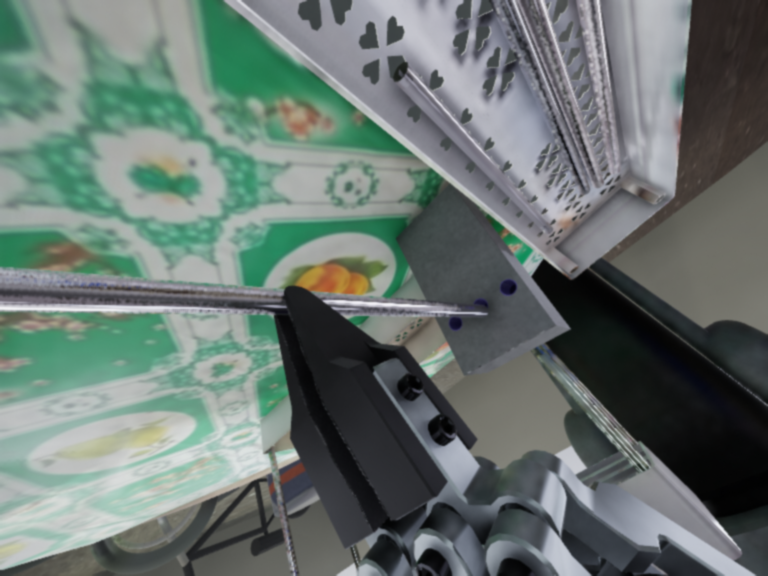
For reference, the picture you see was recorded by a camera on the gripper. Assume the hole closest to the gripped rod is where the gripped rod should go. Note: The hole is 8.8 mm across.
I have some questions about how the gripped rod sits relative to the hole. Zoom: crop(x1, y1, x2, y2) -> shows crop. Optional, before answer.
crop(450, 260, 550, 360)
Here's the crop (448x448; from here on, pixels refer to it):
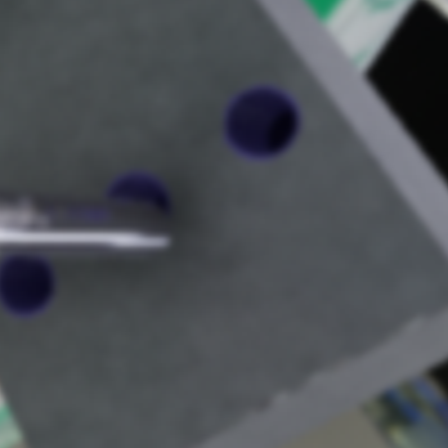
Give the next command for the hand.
Swing the gripped rod's back end 5° up in the image, pivoting on its leading end. Shift the gripped rod 0.003 m up in the image and 0.004 m away from the camera. Then slide it straight in.
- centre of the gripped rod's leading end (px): (143, 228)
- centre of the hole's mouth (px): (135, 207)
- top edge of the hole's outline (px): (143, 175)
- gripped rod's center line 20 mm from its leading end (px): (66, 225)
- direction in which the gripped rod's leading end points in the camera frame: [0.71, 0.08, 0.70]
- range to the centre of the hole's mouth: 18.5 cm
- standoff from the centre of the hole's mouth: 0.005 m
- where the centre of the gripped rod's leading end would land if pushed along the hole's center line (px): (158, 232)
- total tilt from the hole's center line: 5°
